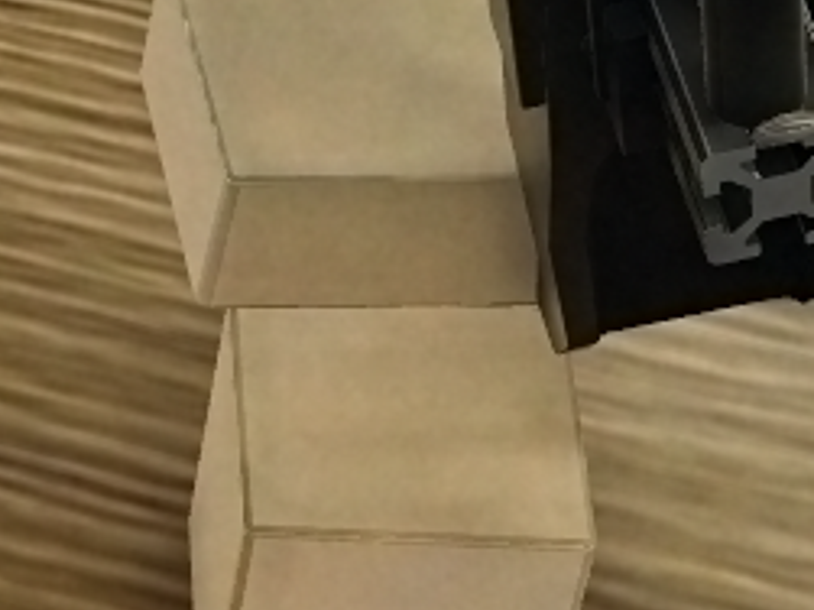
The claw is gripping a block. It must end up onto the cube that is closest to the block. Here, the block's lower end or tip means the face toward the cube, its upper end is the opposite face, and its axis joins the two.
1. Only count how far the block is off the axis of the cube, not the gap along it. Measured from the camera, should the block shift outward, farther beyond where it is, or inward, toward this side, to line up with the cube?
Inward

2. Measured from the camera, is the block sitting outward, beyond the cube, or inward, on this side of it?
Outward

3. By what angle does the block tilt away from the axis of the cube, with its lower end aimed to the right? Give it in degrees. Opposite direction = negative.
-3

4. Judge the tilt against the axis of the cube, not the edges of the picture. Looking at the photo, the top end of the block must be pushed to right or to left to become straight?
left

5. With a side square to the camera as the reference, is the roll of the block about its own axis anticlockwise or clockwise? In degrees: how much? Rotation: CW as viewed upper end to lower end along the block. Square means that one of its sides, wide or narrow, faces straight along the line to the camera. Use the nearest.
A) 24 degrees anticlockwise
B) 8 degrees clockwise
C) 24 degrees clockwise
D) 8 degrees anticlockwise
A

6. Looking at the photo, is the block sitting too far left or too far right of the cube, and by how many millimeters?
Too far right, 5.3 mm

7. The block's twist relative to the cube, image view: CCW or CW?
CCW

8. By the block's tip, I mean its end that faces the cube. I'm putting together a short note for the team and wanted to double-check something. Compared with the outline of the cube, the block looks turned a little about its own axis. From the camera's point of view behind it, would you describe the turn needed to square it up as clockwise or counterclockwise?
Clockwise

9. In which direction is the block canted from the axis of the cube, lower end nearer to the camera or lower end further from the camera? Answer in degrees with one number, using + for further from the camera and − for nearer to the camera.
-1
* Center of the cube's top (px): [408, 414]
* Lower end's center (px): [527, 184]
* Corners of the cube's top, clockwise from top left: [223, 287], [567, 303], [603, 548], [240, 532]
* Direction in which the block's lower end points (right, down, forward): [-0.09, 0.66, 0.75]
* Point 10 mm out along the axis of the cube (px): [427, 332]
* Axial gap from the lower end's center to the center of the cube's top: 0.0265 m
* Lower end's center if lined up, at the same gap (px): [458, 189]
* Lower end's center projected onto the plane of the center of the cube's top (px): [473, 409]
